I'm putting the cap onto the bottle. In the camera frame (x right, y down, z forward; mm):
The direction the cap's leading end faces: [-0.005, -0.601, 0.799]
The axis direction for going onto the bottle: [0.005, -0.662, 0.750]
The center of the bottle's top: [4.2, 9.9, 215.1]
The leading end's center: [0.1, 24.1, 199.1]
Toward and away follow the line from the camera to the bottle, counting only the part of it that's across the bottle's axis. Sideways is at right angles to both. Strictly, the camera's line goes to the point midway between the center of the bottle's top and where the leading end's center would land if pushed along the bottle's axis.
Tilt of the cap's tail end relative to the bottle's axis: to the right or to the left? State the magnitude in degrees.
right, 1 degree
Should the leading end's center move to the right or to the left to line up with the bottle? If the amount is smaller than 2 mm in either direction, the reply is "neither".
right
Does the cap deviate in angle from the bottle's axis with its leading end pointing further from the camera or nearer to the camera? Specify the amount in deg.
further, 5 degrees
